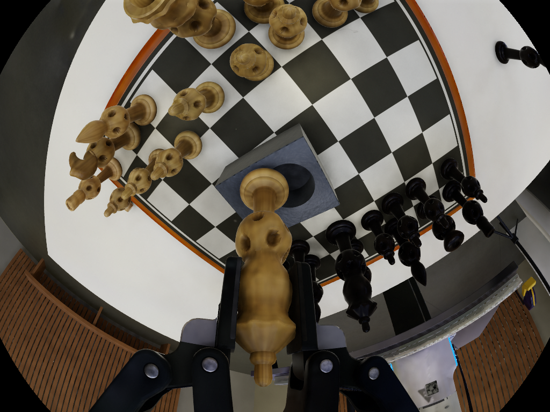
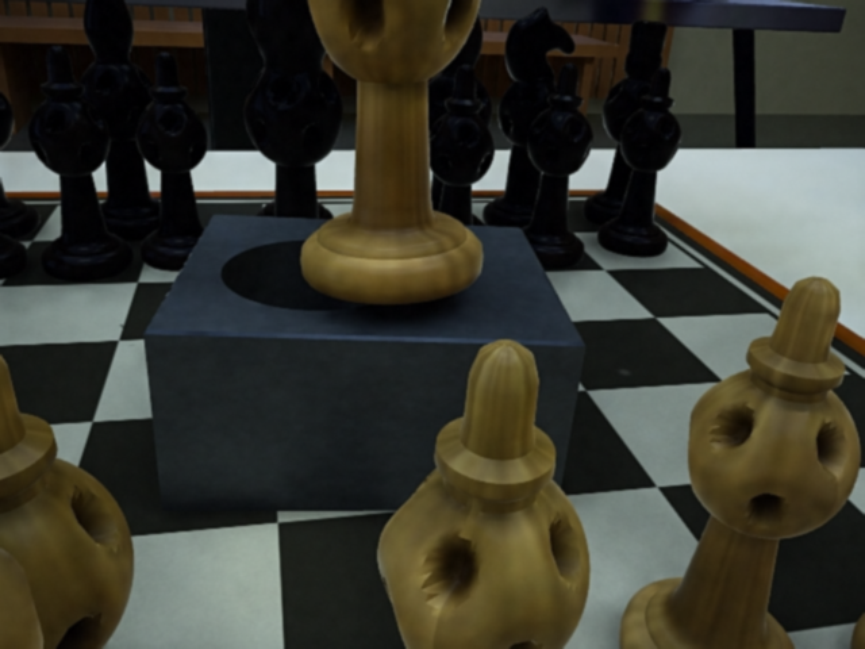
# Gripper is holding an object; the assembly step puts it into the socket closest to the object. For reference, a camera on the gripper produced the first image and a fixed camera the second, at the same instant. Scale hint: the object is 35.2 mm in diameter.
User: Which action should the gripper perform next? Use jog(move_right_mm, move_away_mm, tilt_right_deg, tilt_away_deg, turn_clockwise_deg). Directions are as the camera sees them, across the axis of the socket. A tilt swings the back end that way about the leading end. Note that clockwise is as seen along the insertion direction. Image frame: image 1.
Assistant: jog(18.3, -0.1, -4, 1, 0)
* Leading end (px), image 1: (264, 189)
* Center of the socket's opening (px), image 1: (289, 186)
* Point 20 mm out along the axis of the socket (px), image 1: (290, 202)
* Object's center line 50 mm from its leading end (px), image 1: (264, 236)
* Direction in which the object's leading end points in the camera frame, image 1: [-0.04, -0.58, 0.82]
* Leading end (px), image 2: (392, 271)
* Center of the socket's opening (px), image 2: (316, 271)
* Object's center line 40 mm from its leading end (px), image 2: (387, 55)
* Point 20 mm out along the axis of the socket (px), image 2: (316, 177)
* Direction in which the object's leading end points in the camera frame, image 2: [0.00, 0.91, 0.41]
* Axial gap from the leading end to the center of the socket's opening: 4.7 mm
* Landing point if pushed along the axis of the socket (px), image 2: (391, 293)
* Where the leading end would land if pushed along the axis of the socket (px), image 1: (264, 185)
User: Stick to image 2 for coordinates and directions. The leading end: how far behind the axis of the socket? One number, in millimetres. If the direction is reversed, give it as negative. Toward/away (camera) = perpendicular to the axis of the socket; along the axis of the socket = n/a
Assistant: -10.2
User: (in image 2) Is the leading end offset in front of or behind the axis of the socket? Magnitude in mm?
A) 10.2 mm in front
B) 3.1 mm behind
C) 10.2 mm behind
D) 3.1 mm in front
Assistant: A
